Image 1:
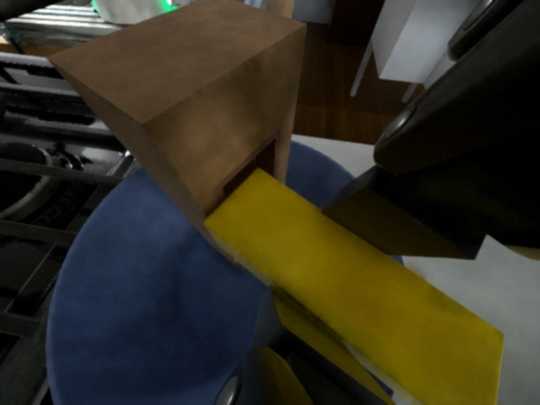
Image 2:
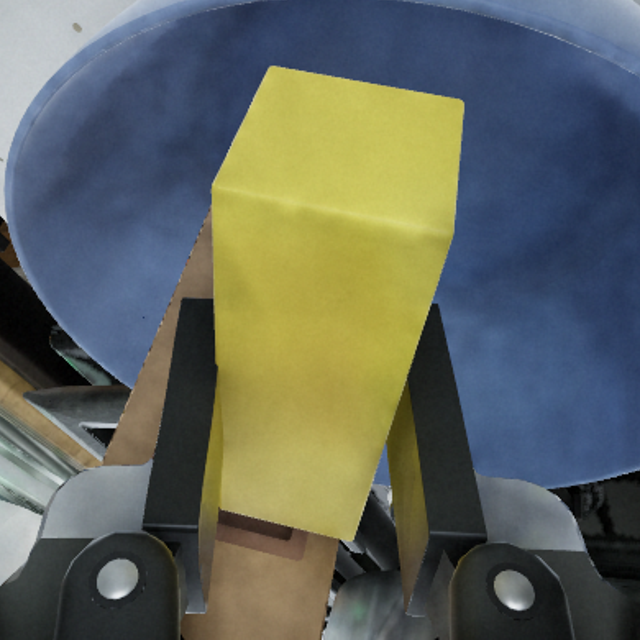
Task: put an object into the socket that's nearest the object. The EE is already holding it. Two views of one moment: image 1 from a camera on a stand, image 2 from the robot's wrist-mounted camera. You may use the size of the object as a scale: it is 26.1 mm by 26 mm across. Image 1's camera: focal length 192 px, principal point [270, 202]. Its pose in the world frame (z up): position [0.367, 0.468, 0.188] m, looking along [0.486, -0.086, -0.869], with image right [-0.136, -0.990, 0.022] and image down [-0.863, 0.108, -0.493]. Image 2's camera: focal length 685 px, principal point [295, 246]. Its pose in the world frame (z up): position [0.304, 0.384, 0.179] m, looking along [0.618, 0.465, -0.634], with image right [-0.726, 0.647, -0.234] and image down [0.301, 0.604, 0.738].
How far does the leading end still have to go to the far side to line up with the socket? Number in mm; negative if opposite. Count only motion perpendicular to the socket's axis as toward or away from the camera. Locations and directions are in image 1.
+4
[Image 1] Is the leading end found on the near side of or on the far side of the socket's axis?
near side
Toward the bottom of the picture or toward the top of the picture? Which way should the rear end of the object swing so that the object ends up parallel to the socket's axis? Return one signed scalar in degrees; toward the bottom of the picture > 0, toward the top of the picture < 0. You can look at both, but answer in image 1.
-1
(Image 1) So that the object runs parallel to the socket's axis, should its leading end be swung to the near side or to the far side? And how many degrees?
far side, 5°
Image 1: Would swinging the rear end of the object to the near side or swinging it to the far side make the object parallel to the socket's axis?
near side
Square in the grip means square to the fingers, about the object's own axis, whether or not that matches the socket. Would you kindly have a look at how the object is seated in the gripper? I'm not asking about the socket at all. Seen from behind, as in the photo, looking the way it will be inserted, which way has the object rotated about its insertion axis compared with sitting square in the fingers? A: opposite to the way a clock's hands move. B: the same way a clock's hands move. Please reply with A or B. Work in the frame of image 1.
B
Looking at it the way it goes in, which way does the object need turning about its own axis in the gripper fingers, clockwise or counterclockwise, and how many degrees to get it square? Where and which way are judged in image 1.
12° counterclockwise
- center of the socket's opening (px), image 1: [253, 184]
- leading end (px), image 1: [235, 208]
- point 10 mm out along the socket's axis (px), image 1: [273, 197]
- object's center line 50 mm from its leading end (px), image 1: [353, 298]
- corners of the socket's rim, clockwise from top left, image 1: [221, 188], [275, 137], [273, 181], [235, 223]
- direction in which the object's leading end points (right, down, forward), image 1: [-0.80, -0.57, 0.21]
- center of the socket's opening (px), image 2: [239, 455]
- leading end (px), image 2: [299, 463]
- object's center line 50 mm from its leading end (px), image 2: [324, 304]
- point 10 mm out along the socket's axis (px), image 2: [238, 434]
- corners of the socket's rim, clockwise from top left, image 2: [194, 380], [319, 409], [290, 541], [149, 505]
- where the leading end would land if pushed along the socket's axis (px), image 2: [299, 466]
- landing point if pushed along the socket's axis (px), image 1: [232, 206]
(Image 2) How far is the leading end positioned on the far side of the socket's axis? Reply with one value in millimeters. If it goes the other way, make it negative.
-1
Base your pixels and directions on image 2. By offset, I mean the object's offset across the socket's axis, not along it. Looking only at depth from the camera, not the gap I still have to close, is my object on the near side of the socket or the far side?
It's on the near side.
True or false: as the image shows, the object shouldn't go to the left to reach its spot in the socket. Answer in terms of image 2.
False
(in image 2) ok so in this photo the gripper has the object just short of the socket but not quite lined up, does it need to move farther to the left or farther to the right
farther to the left
